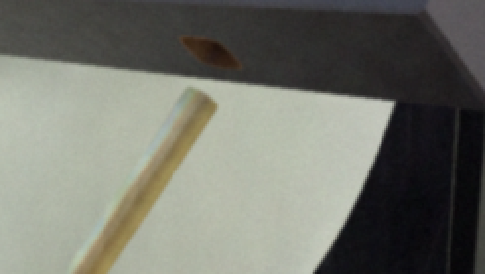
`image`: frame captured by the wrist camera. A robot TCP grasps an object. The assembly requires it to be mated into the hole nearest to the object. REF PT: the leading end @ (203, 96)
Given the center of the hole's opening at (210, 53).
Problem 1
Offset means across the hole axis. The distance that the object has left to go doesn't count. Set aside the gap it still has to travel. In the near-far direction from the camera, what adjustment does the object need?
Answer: Move it nearer the camera.

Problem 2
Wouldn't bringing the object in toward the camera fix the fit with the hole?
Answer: Yes

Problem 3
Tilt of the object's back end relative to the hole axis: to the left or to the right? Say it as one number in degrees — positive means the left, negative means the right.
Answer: 7.4

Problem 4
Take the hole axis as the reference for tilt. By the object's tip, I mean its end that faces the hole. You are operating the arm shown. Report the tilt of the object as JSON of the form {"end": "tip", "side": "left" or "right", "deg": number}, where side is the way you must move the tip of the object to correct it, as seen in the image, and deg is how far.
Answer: {"end": "tip", "side": "left", "deg": 7.4}
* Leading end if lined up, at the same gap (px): (194, 87)
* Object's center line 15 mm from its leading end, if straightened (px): (157, 189)
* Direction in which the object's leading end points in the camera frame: [0.56, -0.81, 0.16]
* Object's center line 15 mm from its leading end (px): (144, 184)
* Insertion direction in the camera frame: [0.45, -0.86, 0.26]

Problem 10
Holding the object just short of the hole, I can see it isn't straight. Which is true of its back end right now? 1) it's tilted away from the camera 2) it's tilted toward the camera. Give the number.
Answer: 1

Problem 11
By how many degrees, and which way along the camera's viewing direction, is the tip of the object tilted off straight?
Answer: 5.1° toward the camera

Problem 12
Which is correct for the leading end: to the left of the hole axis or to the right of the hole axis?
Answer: Right
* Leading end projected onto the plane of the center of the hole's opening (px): (219, 62)
